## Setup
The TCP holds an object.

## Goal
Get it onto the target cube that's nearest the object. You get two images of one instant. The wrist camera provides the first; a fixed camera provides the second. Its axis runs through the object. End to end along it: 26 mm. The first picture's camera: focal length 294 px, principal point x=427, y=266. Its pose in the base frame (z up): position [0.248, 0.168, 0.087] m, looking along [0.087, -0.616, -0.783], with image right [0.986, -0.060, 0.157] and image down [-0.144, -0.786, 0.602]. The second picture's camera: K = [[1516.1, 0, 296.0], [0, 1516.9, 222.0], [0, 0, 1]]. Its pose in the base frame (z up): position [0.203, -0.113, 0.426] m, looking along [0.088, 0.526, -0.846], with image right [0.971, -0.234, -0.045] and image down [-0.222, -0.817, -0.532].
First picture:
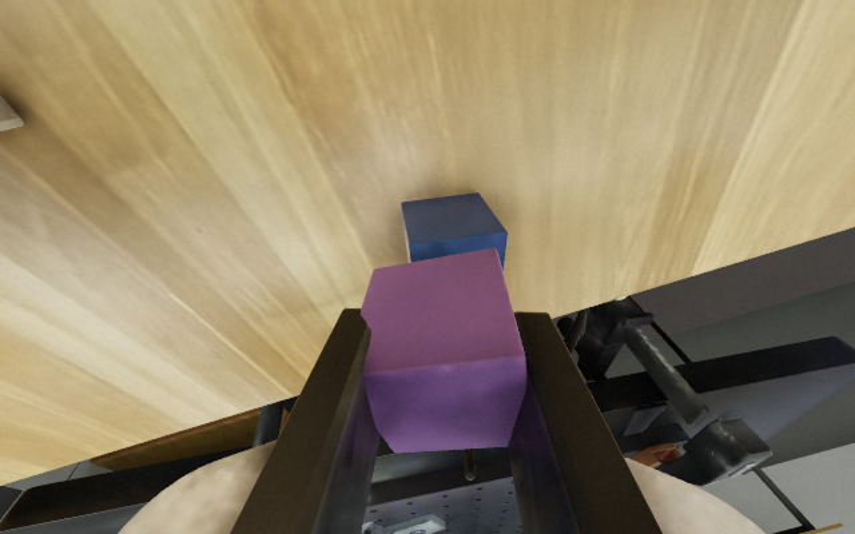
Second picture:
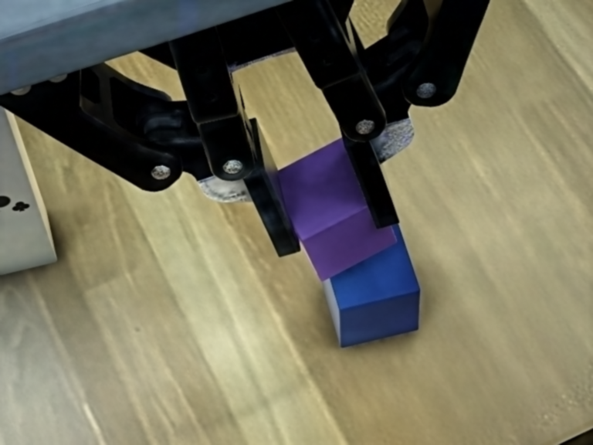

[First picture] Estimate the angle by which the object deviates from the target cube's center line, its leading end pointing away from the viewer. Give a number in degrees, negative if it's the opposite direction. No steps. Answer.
4
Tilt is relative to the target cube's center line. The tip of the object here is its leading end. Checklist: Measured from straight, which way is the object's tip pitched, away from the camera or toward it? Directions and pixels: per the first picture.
The tip is pitched 4° away from the camera.
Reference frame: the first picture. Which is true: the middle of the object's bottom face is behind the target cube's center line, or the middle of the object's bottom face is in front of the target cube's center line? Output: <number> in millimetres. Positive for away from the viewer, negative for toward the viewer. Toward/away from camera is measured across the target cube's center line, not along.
-6.9
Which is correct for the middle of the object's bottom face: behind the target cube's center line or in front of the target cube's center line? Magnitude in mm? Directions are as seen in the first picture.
in front, 6.9 mm
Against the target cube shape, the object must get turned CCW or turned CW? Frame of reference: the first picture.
CW
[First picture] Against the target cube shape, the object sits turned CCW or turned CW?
CCW
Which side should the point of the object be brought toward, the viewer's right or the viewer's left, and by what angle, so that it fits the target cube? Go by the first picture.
The viewer's left, 11°
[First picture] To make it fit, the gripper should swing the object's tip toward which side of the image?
Left
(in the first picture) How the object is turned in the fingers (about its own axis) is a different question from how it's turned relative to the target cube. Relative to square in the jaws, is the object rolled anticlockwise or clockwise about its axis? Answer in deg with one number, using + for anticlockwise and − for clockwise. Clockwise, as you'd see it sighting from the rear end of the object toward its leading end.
13
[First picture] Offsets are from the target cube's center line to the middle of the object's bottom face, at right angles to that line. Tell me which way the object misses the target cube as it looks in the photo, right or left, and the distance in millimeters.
Left, 5.4 millimeters
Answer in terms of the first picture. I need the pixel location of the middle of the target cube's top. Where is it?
x=459, y=277
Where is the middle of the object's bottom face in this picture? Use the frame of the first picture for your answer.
x=445, y=302
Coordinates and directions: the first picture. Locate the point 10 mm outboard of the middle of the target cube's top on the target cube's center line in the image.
x=469, y=302
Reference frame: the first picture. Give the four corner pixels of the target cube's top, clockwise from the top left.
x=408, y=245, x=509, y=231, x=500, y=303, x=417, y=316
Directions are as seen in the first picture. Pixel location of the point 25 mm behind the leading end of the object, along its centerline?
x=445, y=412
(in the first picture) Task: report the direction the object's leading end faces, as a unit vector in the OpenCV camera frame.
[0.04, -0.60, 0.80]
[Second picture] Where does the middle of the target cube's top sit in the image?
x=369, y=265
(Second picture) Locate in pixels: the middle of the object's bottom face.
x=342, y=231
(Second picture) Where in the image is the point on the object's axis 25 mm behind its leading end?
x=323, y=188
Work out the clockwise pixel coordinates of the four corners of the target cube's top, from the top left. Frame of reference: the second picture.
x=318, y=239, x=398, y=221, x=421, y=291, x=338, y=310
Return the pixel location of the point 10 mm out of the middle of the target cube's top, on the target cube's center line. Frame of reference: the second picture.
x=369, y=248
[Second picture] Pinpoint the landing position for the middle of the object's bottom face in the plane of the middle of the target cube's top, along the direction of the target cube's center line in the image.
x=342, y=255
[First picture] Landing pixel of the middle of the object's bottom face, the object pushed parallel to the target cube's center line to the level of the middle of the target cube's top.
x=434, y=265
